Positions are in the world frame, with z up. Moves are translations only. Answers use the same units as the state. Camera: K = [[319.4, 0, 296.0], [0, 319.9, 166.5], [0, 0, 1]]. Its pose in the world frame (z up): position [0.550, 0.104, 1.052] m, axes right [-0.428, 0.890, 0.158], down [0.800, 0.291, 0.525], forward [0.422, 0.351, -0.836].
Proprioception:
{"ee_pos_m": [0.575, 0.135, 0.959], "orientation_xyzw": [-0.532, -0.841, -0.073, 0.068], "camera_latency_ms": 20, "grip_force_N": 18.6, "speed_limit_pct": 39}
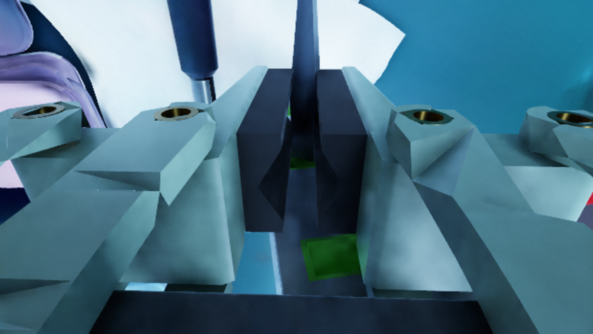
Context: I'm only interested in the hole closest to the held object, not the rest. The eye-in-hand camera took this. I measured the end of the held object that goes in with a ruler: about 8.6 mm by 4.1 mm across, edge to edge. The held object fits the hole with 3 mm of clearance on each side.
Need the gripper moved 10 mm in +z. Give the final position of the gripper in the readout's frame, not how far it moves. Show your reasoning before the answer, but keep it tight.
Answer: Now at [0.575, 0.135, 0.959]
Move by [0.000, 0.000, 0.010]
x: 0.575 + 0.000 = 0.575
y: 0.135 + 0.000 = 0.135
z: 0.959 + 0.010 = 0.969
Answer: [0.575, 0.135, 0.969]
